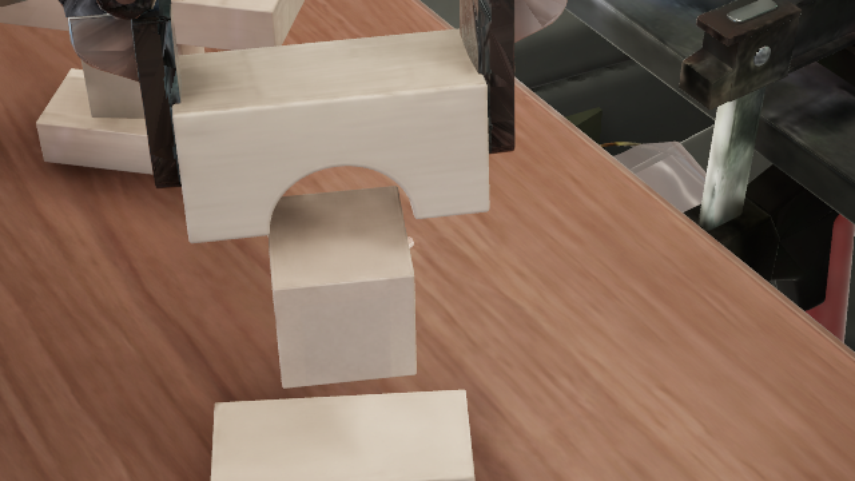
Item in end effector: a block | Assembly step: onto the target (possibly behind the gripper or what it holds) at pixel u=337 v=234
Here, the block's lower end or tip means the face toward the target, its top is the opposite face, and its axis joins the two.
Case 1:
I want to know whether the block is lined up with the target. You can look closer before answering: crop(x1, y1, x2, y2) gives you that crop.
crop(10, 0, 480, 470)
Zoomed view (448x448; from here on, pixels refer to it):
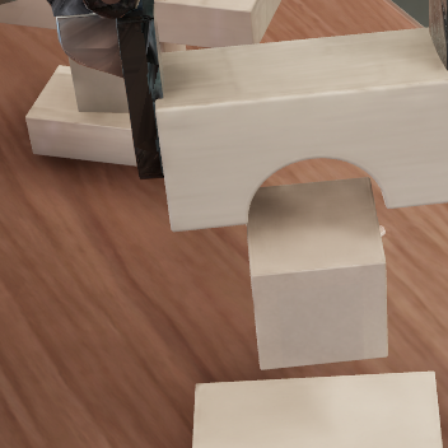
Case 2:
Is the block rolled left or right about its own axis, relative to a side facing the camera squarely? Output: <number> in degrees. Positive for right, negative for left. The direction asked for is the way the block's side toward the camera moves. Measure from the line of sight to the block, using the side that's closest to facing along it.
+4
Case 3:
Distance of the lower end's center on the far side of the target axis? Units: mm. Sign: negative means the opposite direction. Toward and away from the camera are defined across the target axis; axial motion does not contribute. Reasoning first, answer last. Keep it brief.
Lower end at (309, 185), target at (312, 223)
Gap along the axis ≈ 6.7 mm
Pushed straight on, it lands at (311, 209)
Its miss has a component of 14.1 px to the far side
Scale that way ≈ 2.92 px/mm
Offset = 14.1 / 2.92 = 4.8 mm
Answer: +4.8
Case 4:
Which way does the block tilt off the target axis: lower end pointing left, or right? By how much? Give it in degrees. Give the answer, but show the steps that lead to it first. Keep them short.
Lower end at (309, 185)
20 mm back along its center line: (303, 103)
If it were straight, that would be at (304, 112)
The difference has a component of 1.1 px left
At about 4.74 px/mm, that's 1.1 / 4.74 = 0.2 mm
Its top leans asin(0.2 / 20) = 1° that way, so its lower end points right
Answer: right, 1°
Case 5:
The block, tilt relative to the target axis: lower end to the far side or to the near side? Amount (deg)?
near side, 11°
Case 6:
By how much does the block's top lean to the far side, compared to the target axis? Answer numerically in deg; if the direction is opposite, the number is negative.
+11
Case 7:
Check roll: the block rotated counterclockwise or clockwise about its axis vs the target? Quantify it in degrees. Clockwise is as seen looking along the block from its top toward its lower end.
counterclockwise, 1°
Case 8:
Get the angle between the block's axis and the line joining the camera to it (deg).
62°
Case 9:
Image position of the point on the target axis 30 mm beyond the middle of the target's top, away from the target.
(305, 113)
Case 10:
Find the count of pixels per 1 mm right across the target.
4.6
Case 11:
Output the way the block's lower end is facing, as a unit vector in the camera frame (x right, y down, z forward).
[0.04, 0.86, 0.50]
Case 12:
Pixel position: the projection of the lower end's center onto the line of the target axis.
(311, 199)
